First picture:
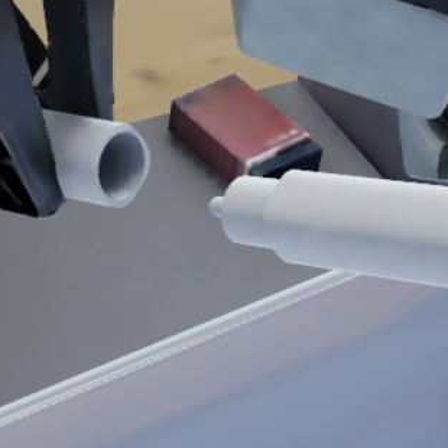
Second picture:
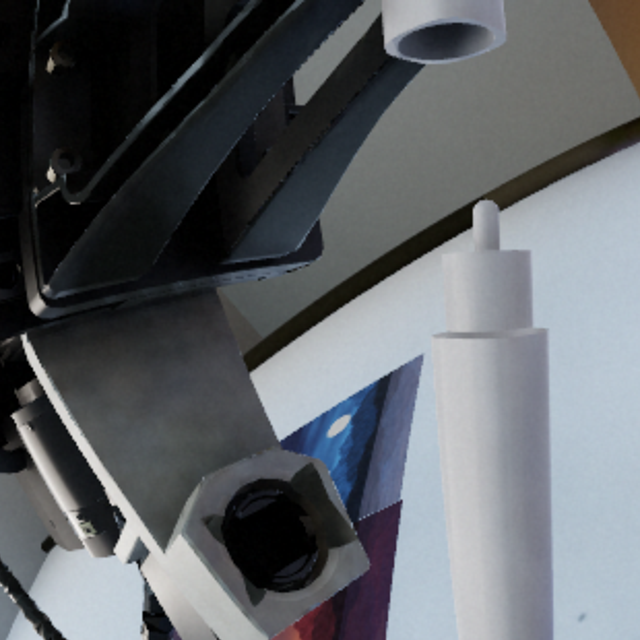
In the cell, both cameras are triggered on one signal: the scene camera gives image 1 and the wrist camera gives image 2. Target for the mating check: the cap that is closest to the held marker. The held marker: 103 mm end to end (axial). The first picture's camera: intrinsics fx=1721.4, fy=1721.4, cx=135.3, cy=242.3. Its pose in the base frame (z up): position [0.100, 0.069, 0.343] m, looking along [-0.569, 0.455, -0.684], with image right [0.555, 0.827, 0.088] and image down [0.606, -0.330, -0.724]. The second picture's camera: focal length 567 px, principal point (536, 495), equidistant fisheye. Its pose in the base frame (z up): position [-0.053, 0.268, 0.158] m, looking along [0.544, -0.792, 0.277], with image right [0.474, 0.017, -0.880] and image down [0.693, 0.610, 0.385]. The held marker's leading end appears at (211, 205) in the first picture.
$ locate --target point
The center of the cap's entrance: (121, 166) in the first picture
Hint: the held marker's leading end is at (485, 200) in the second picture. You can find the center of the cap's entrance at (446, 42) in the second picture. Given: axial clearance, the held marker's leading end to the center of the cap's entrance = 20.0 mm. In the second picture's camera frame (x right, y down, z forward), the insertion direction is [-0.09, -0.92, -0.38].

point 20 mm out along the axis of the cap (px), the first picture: (217, 185)
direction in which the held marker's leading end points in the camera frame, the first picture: [-0.73, -0.12, 0.67]
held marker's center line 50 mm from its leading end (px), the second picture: (503, 586)
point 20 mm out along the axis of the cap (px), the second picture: (461, 200)
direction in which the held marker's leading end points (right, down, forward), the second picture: [-0.03, -0.92, -0.38]
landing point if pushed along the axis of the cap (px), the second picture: (470, 45)
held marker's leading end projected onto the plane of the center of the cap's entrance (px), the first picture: (115, 185)
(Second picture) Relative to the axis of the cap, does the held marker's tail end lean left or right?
left
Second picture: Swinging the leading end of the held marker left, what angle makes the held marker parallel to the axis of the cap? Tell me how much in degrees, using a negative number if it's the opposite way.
+4
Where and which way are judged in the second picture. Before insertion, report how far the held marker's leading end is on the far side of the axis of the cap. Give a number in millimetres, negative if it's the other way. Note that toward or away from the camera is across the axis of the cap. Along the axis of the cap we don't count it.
+1.7
